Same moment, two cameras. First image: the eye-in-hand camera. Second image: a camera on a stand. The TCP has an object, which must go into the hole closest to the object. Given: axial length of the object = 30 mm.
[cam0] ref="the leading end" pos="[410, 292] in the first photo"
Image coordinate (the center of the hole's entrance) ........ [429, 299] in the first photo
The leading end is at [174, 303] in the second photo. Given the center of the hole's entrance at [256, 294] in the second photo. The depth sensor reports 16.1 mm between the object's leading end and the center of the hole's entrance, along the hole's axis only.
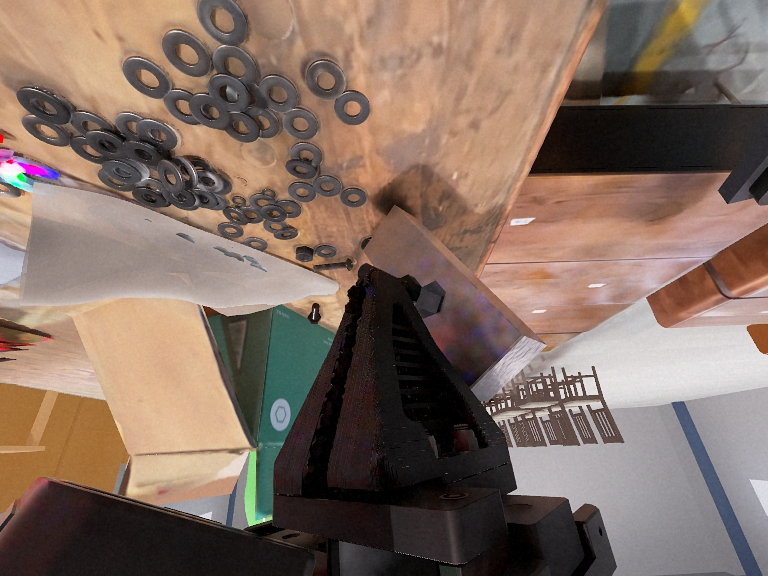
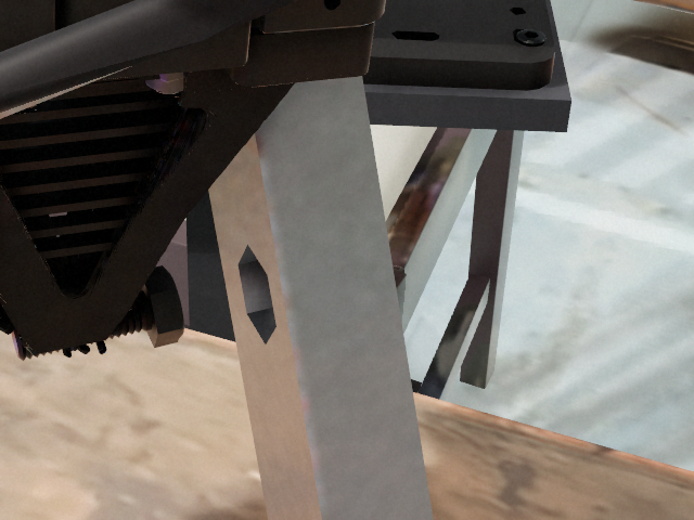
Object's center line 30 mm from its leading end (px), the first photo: [362, 271]
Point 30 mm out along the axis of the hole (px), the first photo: [387, 282]
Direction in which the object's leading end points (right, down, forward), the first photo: [0.71, 0.31, 0.63]
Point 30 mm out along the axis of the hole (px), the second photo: [105, 330]
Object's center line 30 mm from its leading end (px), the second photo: [15, 341]
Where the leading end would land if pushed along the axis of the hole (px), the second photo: [254, 284]
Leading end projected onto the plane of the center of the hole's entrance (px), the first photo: [432, 301]
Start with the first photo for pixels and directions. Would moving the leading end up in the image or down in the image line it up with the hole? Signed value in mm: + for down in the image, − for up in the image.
-0.5
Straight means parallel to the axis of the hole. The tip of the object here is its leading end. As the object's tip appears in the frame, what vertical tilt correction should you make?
Tip tilted up
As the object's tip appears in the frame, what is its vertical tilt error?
Tip tilted down
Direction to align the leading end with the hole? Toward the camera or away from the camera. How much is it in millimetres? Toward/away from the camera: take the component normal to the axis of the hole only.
Away, 2.0 mm
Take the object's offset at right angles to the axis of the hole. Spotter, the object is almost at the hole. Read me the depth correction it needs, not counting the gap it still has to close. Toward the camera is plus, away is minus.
-2.0 mm
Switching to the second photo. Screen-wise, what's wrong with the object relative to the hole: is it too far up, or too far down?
It's too far up on the screen.
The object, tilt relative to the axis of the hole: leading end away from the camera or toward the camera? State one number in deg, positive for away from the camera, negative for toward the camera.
-2
